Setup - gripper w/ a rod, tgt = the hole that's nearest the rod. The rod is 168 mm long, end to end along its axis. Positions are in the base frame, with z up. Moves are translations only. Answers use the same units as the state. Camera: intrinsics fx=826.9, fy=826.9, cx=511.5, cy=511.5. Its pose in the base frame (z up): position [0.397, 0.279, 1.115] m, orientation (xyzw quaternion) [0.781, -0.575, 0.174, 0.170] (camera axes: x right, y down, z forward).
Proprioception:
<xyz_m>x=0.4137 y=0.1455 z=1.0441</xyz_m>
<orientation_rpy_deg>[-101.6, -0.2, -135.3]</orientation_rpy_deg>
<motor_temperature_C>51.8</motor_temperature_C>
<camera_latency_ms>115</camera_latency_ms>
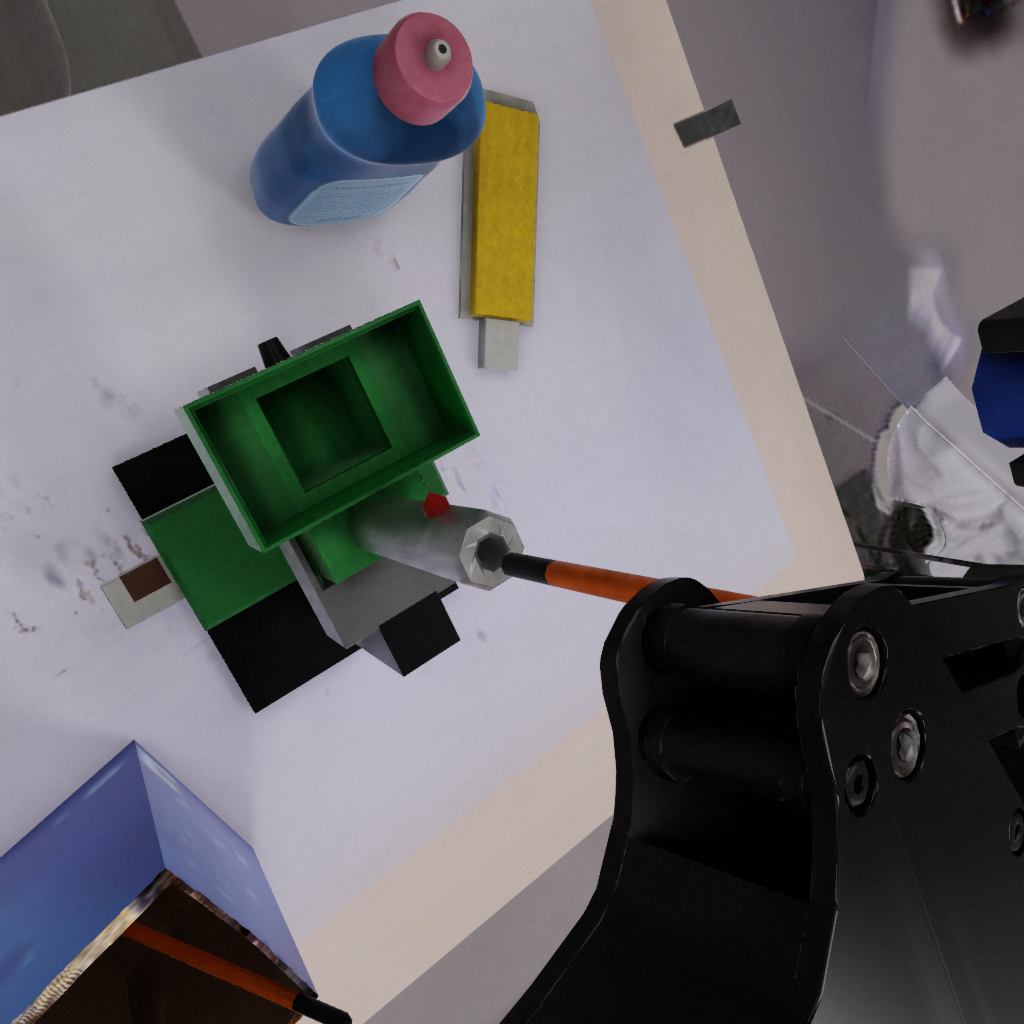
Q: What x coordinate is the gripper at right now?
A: 0.4137
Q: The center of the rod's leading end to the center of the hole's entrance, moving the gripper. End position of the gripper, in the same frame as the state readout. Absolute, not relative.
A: x=0.4159 y=0.1484 z=1.0383
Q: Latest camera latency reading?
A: 115 ms
